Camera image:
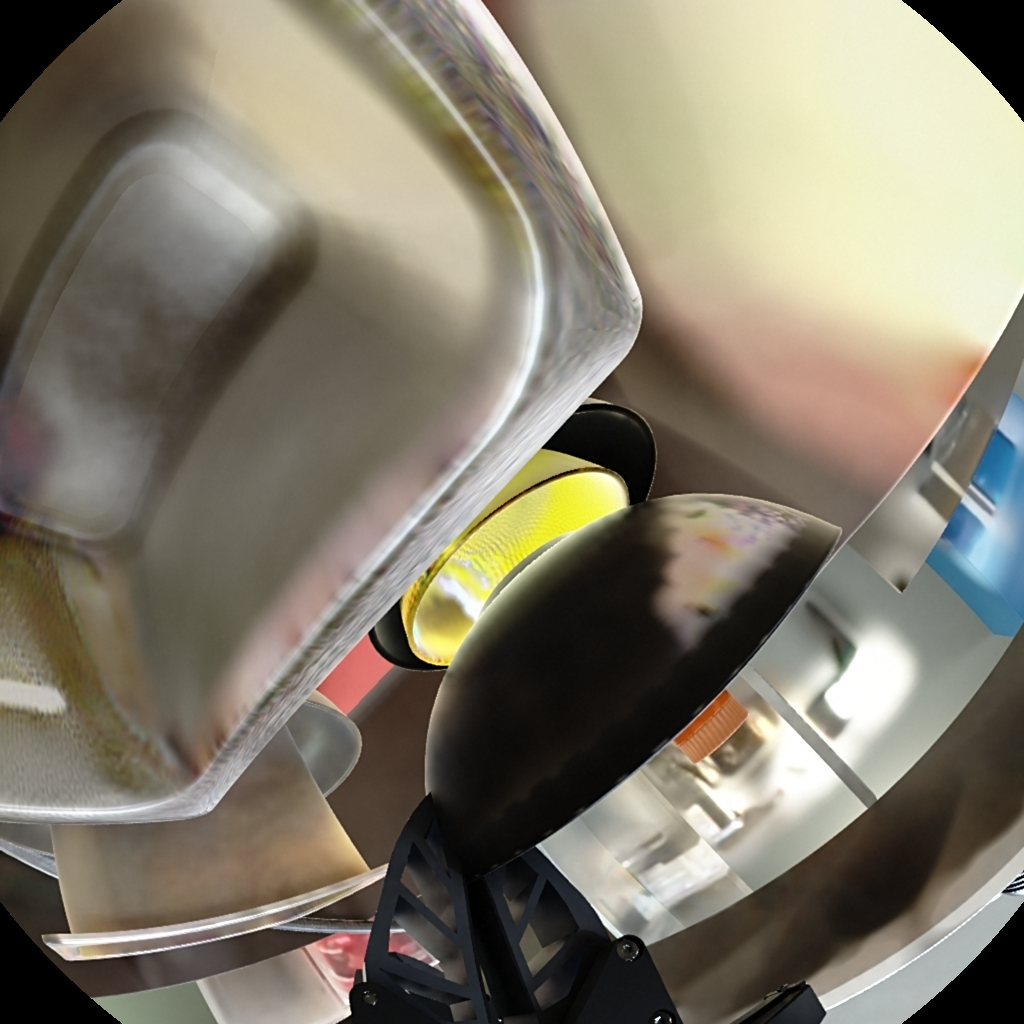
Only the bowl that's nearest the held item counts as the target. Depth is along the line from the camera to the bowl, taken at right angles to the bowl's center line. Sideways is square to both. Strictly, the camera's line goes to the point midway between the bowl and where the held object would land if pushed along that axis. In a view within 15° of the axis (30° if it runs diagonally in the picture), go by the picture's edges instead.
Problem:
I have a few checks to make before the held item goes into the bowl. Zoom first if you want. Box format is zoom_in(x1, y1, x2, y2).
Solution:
zoom_in(290, 400, 700, 810)
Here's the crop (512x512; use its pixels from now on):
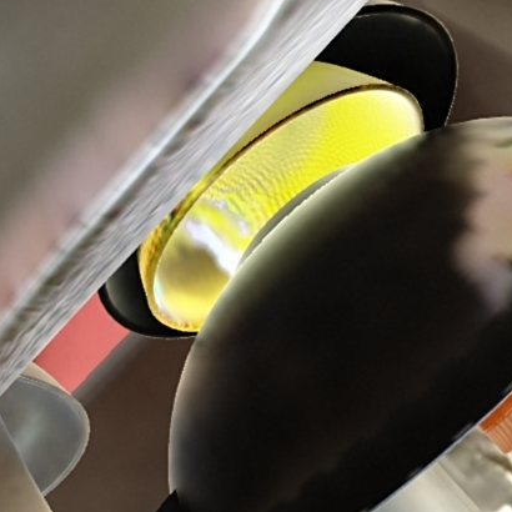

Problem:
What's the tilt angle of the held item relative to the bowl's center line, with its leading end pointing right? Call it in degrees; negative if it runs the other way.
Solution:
-1

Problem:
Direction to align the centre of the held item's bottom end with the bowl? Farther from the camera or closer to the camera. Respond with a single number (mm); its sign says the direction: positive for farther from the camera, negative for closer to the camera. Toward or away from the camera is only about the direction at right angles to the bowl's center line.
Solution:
6

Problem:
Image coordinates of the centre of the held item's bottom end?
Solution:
(313, 239)

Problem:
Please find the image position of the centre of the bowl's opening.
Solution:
(297, 223)

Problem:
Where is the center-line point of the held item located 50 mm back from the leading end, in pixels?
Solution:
(421, 355)

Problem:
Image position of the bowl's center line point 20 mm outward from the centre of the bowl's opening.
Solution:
(334, 265)

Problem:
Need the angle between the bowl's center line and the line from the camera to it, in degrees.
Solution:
65 degrees

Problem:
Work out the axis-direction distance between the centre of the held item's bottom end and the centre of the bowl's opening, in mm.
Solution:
10 mm

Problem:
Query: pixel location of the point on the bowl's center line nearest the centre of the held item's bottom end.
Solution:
(316, 245)

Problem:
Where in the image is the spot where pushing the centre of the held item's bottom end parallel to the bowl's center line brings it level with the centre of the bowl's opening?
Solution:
(293, 217)
